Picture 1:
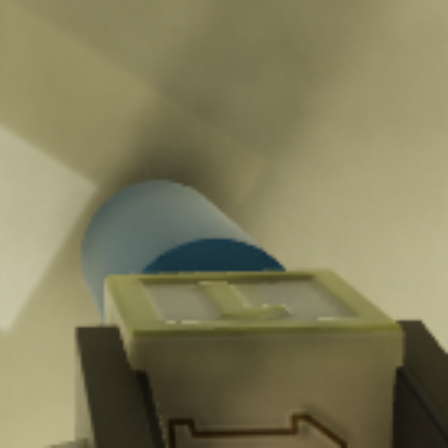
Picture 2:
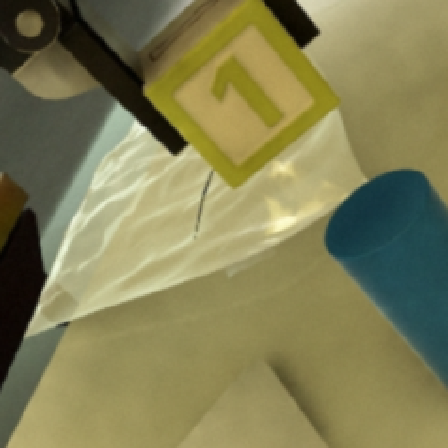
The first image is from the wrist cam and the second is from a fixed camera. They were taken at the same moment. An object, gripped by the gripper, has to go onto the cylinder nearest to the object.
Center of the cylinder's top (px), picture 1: (212, 332)
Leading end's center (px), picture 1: (220, 387)
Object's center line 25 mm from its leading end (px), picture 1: (259, 446)
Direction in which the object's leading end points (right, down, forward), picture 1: [0.01, -0.21, 0.98]
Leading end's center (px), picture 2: (273, 125)
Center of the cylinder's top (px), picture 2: (373, 212)
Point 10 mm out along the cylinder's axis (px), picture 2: (351, 184)
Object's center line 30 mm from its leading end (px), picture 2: (188, 26)
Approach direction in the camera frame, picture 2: [0.65, 0.60, 0.46]
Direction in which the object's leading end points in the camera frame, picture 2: [0.67, 0.60, 0.44]
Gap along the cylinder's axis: 33.6 mm
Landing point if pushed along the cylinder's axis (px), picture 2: (353, 222)
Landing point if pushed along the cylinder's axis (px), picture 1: (177, 322)
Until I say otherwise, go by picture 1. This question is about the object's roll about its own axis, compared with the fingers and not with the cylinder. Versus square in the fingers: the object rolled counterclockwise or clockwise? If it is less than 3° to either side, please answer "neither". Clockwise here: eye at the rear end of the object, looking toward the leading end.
neither
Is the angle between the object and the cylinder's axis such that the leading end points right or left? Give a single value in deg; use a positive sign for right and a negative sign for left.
1
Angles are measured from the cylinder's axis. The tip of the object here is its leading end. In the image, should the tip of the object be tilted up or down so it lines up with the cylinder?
up
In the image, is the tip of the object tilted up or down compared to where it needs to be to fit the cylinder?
down
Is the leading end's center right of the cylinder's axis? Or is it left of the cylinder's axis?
Left
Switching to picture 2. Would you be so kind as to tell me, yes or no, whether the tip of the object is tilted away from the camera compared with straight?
No
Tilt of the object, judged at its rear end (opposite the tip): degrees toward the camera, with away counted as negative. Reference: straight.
-2°
